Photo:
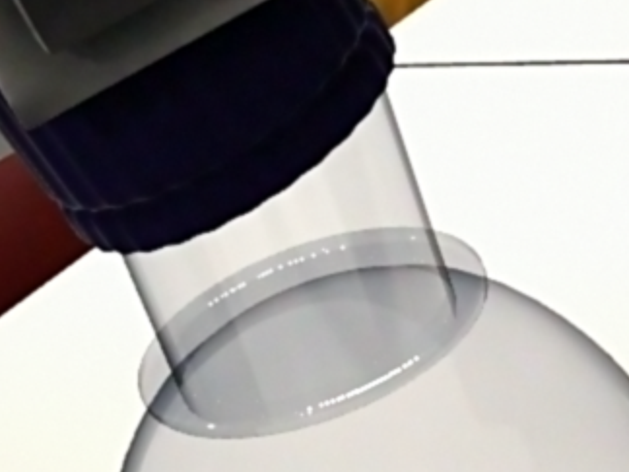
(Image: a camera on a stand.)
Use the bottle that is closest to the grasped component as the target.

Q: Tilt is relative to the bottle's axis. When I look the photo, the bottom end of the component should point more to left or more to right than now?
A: left
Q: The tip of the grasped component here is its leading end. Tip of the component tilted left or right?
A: Right
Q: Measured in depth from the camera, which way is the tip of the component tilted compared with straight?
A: Away from the camera
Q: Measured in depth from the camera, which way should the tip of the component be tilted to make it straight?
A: Toward the camera
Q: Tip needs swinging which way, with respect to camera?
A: Toward the camera.
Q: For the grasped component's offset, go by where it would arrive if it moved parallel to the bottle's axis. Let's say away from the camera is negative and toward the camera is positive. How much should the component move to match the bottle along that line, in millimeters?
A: +1 mm
